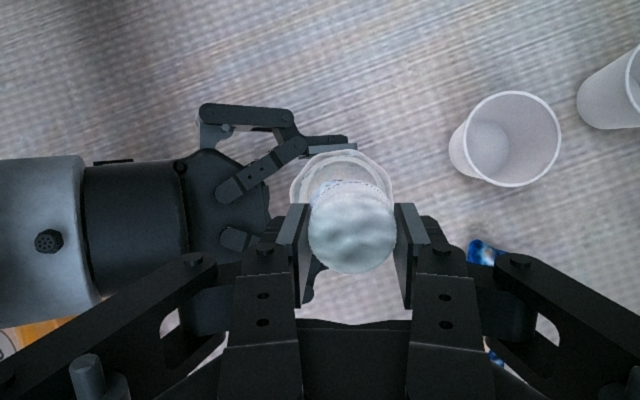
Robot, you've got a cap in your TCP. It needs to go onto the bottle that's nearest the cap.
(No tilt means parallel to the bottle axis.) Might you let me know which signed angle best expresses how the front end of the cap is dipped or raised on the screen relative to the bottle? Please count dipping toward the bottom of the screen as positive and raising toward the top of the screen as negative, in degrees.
-19°
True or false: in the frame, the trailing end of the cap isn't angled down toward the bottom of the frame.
False
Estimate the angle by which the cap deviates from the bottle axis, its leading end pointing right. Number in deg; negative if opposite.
1
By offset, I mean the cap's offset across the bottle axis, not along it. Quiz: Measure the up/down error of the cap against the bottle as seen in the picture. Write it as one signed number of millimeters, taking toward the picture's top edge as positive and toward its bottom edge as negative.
-2 mm
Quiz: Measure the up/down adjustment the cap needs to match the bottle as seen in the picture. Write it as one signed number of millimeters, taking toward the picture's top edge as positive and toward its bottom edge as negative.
+2 mm
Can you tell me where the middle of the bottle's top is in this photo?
(339, 210)
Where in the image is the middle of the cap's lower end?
(351, 217)
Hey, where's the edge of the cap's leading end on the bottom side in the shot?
(351, 254)
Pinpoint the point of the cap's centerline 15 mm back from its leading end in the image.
(352, 234)
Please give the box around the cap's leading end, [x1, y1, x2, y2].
[311, 179, 392, 253]
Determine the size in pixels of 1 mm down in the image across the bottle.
2.5
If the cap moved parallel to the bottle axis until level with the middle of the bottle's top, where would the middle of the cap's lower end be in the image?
(351, 216)
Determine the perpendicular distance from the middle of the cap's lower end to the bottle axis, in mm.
5 mm
